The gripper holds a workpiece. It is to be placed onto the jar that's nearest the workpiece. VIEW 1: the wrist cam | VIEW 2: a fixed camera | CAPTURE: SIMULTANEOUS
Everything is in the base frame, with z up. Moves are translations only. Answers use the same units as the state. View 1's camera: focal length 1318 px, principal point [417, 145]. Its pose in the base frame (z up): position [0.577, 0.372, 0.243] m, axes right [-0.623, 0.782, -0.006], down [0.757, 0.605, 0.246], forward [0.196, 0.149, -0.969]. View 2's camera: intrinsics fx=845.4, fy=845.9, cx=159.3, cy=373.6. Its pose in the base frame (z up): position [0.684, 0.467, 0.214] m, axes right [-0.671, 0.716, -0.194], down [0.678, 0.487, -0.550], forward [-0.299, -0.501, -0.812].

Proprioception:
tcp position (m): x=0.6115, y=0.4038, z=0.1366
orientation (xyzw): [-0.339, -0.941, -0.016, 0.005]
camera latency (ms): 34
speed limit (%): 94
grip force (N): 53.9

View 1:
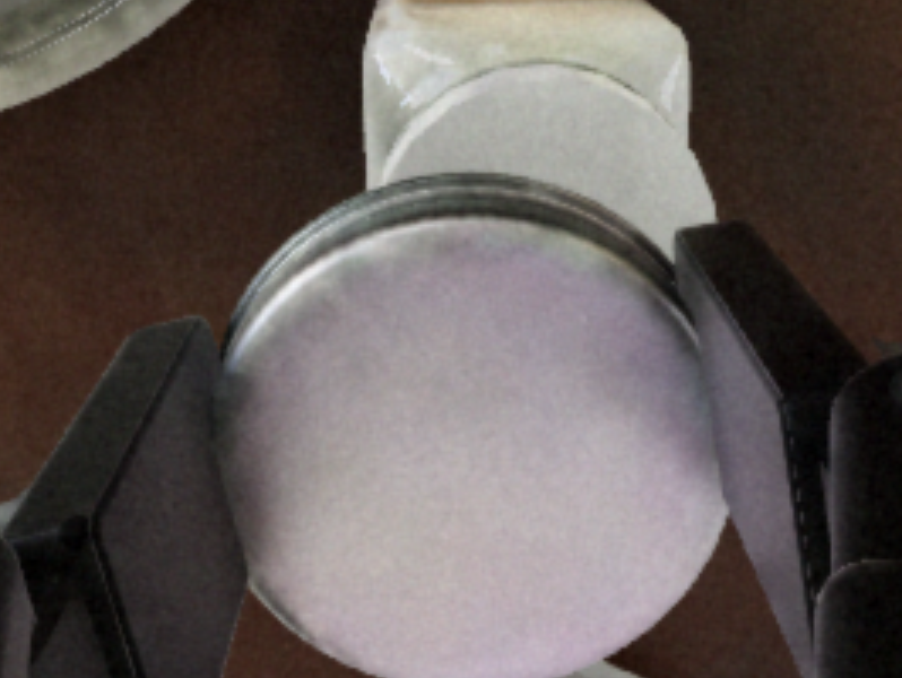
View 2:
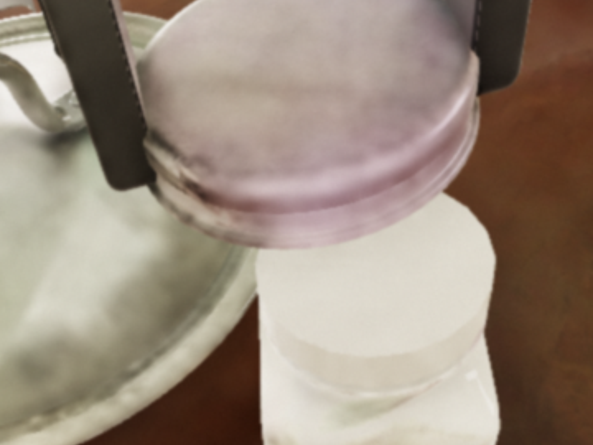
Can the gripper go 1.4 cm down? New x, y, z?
x=0.6115, y=0.4038, z=0.1226
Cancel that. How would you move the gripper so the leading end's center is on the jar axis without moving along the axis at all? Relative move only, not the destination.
x=-0.0090, y=0.0051, z=0.0000
